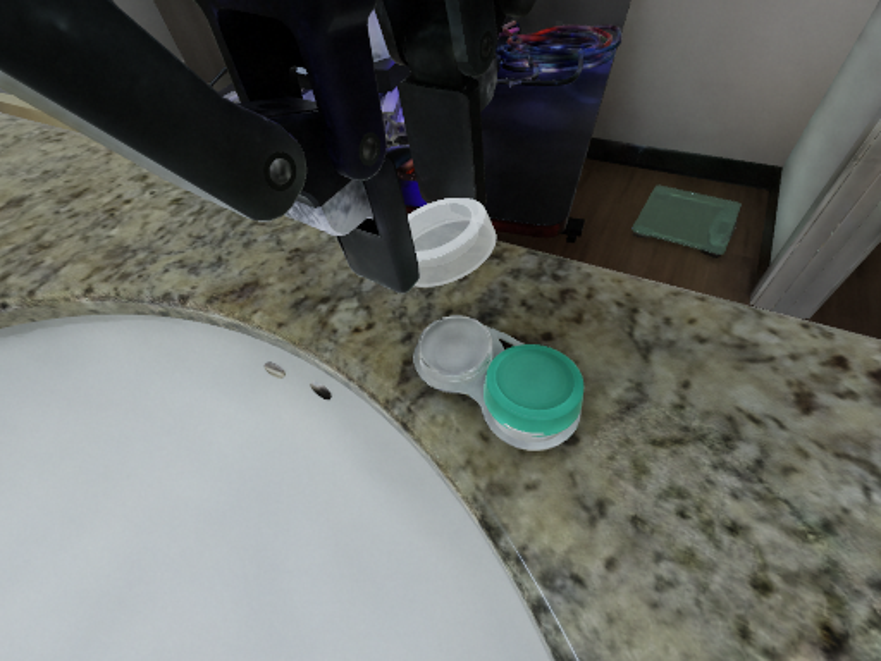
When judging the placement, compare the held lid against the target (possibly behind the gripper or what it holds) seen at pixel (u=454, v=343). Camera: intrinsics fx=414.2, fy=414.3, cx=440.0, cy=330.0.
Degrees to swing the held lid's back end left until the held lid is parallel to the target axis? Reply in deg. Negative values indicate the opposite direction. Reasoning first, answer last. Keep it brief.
Leading end at (444, 250)
10 mm back along its center line: (432, 222)
If it were straight, that would be at (441, 223)
The difference has a component of 8.1 px left
At about 3.56 px/mm, that's 8.1 / 3.56 = 2.3 mm
Its back end leans asin(2.3 / 10) = 13° that way, so its leading end points right
Final answer: -13
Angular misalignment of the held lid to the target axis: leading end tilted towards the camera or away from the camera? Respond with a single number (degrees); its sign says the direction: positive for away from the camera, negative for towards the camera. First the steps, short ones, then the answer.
If it were straight, the held lid would be seen about 50° from end-on
It's seen about 57° from end-on
Its back end leans 57 - 50 = 7° away from the camera, so its leading end points towards the camera
Final answer: -7
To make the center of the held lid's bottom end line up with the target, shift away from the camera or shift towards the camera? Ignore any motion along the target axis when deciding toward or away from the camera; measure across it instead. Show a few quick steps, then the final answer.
Leading end at (444, 250), target at (454, 343)
Gap along the axis ≈ 36.9 mm
Pushed straight on, it lands at (453, 328)
Its miss has a component of 15.2 px away from the camera
Scale that way ≈ 2.17 px/mm
Offset = 15.2 / 2.17 = 7.0 mm
Final answer: towards
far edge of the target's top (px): (451, 315)
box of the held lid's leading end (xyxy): [395, 218, 496, 287]
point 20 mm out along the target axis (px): (449, 306)
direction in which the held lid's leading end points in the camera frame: [0.33, 0.66, 0.67]
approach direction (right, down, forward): [0.10, 0.62, 0.77]
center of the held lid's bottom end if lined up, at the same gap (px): (444, 266)
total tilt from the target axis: 15°
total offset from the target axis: 7.0 mm
